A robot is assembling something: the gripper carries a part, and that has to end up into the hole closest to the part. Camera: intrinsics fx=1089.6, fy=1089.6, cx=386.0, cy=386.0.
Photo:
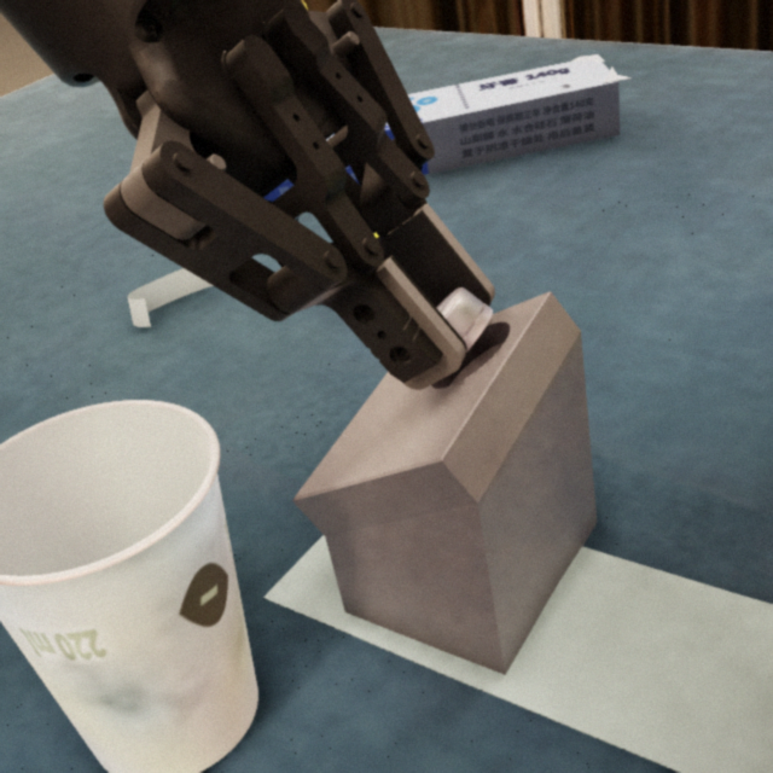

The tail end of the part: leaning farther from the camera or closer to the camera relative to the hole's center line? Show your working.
If it were straight, the part would be seen about 72° from end-on
It's seen about 80° from end-on
Its tail end leans 80 - 72 = 8° farther from the camera, so its leading end points closer to the camera
=> Farther
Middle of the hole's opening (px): [469, 354]
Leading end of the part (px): [463, 344]
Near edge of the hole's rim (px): [480, 367]
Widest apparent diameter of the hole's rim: 99 px
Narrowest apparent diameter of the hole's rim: 32 px
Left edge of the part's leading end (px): [433, 379]
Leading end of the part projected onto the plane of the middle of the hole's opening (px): [470, 354]
